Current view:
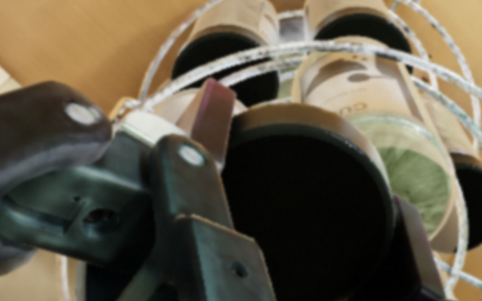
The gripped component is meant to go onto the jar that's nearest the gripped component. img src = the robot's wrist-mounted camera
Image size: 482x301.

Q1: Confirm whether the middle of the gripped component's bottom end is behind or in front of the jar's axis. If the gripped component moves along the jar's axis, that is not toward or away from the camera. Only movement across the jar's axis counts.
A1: in front
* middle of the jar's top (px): (377, 197)
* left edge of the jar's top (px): (305, 206)
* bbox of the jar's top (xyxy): [305, 131, 448, 259]
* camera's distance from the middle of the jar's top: 19.4 cm
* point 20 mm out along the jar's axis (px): (387, 239)
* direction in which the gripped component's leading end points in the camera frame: [-0.02, -0.29, 0.96]
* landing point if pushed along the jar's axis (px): (287, 153)
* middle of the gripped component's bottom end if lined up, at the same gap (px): (388, 245)
